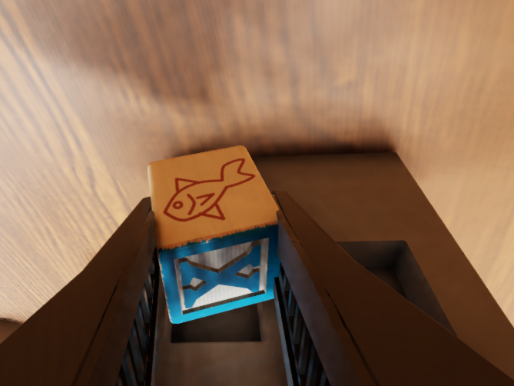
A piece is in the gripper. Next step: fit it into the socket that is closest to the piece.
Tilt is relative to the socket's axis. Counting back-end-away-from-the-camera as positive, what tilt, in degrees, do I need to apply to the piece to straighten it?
-5 degrees
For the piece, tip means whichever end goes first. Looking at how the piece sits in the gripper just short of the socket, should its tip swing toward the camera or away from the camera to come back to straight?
Its tip should swing 5° away from the camera.
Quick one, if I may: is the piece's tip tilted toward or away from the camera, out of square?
Toward
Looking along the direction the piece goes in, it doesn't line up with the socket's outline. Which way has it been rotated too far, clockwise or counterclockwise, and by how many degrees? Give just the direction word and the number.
counterclockwise 13
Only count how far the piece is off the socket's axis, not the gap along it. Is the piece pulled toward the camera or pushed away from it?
pulled
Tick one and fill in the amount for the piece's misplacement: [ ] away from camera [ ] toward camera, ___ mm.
Toward camera, 2 mm
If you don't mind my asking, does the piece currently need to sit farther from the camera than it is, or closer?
farther
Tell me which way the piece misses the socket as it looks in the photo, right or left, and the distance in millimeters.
Right, 1 millimeter
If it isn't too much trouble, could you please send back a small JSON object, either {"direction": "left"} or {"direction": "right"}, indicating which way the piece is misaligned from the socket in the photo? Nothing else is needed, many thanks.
{"direction": "right"}
